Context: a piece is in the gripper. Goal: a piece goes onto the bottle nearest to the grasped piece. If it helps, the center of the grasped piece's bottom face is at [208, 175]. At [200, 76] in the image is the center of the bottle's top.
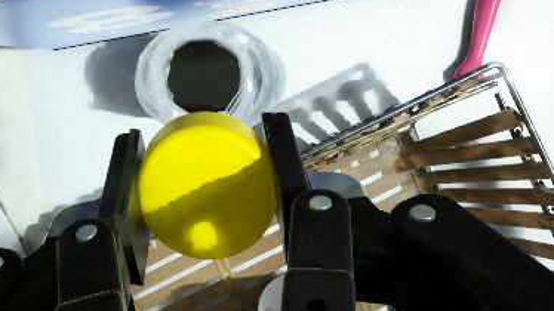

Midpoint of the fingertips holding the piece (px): [206, 153]
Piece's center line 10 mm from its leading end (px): [206, 187]
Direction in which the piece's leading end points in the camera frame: [0.03, -0.23, 0.97]
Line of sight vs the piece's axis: 18 degrees
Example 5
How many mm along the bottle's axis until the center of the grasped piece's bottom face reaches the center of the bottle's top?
Hard to tell from nearly end-on: probably 22 to 42 mm. A look from the side would settle it.
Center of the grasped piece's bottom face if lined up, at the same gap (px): [194, 78]
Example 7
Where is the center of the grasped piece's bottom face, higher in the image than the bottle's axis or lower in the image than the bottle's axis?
Lower
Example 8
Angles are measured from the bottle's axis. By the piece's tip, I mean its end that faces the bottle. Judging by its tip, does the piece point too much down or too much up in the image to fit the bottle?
up
